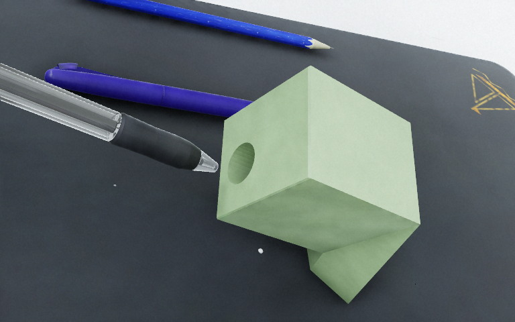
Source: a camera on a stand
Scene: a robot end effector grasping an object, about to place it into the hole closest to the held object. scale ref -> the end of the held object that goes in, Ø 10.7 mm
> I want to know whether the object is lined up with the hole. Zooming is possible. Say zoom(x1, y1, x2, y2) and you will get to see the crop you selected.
zoom(140, 100, 300, 260)
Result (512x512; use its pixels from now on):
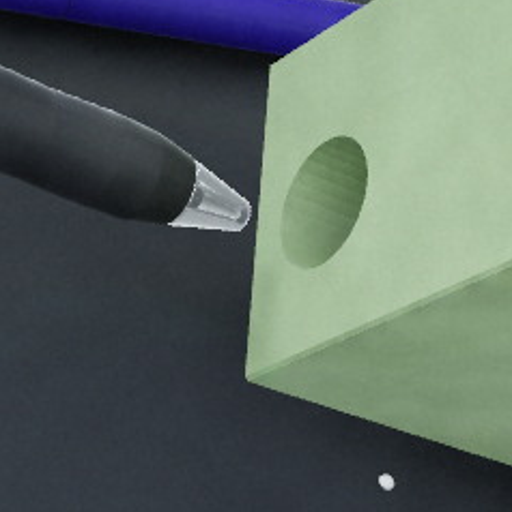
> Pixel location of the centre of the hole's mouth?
[322, 202]
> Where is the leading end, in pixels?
[242, 216]
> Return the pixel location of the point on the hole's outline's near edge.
[359, 215]
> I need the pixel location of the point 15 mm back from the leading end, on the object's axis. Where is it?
[129, 171]
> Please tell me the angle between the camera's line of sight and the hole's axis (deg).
58
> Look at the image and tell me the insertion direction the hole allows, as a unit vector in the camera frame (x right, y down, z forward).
[0.77, 0.32, 0.55]
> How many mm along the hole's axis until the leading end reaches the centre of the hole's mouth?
5.2 mm
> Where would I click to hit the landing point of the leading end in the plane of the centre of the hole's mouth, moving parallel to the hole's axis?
[279, 230]
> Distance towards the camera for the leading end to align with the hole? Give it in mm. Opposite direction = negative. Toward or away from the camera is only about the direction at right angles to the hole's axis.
6.4
